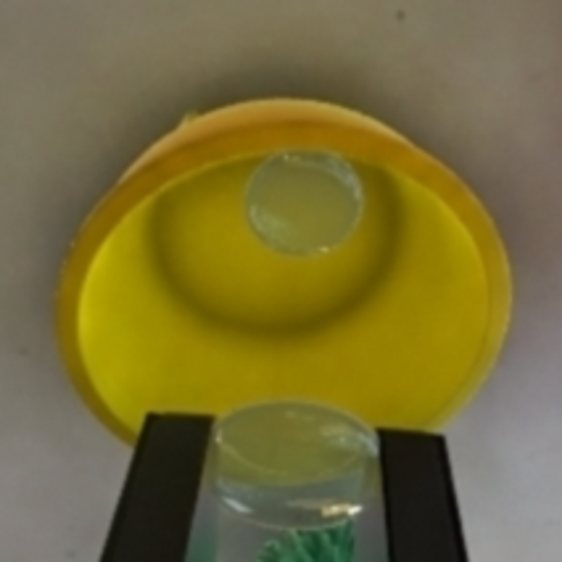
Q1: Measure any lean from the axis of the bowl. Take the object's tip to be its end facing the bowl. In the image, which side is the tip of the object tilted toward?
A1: Right
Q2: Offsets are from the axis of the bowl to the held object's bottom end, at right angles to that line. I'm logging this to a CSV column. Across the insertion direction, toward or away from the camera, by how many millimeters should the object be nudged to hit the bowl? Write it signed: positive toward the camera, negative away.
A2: 2.1
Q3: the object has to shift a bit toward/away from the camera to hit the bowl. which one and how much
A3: toward, 2.1 mm
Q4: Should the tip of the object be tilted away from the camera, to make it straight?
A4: Yes
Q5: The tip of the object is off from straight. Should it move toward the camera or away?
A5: away
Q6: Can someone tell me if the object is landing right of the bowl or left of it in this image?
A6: It's landing left of it.
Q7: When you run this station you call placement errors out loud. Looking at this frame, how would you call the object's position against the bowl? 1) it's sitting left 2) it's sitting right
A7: 1
